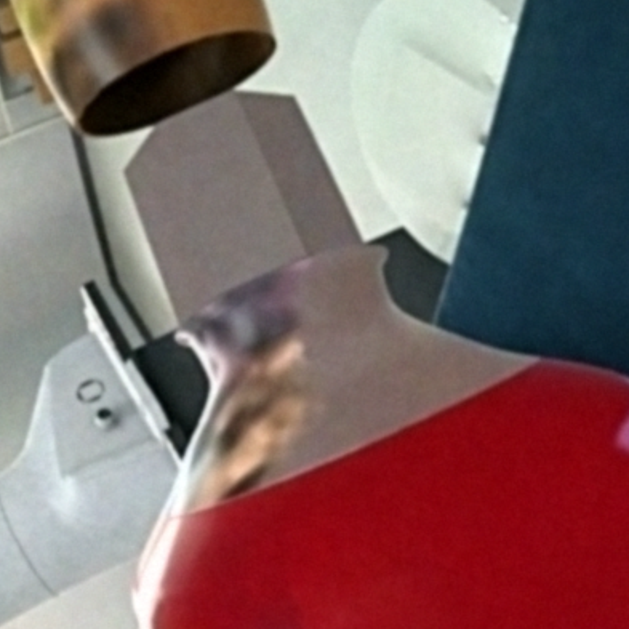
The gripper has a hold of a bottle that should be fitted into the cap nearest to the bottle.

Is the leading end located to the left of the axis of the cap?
no
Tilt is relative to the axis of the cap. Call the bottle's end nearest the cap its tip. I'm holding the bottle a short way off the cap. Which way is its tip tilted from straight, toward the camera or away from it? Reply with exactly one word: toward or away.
away
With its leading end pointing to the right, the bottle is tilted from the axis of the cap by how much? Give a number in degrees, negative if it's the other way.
1
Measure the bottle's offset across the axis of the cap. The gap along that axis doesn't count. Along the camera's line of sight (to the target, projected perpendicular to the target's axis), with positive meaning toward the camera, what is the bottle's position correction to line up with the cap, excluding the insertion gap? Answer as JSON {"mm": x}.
{"mm": 3.5}
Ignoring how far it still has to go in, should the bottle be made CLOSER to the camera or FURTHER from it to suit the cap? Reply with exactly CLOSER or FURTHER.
CLOSER
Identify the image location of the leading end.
(215, 146)
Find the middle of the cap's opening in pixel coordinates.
(176, 87)
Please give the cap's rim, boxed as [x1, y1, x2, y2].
[79, 33, 271, 135]
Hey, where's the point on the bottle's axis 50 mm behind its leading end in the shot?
(370, 514)
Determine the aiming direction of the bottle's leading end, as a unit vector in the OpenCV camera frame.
[-0.39, -0.92, 0.11]
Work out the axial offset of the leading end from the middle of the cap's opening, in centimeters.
0.86 cm
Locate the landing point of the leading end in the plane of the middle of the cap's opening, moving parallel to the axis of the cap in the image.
(190, 89)
